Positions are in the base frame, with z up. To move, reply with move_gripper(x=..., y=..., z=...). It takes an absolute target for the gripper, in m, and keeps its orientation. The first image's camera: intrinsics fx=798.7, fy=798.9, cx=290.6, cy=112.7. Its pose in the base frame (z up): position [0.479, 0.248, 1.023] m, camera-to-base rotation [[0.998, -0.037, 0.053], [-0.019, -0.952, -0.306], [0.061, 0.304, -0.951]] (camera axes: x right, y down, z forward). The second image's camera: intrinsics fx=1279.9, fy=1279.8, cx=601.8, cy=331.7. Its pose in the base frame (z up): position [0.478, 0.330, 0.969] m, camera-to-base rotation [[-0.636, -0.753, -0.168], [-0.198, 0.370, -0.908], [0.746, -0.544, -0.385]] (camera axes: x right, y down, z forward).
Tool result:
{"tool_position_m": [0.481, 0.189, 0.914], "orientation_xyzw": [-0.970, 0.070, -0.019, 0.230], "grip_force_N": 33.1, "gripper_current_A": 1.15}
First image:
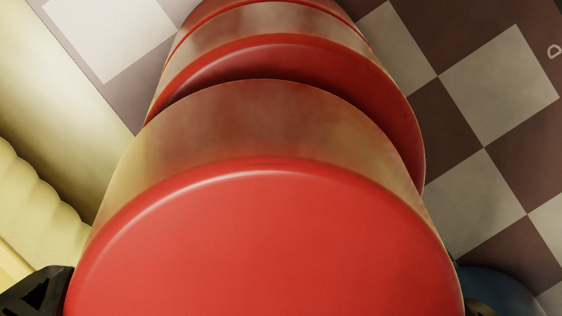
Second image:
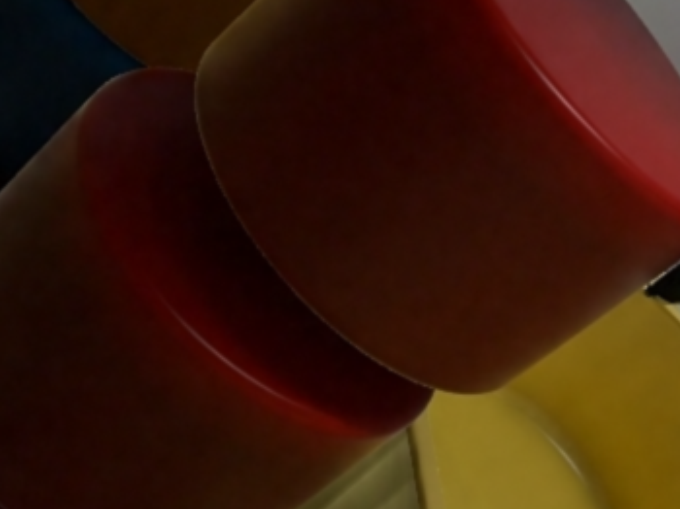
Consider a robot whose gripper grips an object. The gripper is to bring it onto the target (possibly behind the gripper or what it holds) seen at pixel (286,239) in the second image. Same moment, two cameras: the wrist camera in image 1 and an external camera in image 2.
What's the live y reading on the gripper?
0.189 m

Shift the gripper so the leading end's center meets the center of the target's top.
move_gripper(x=0.485, y=0.194, z=0.906)
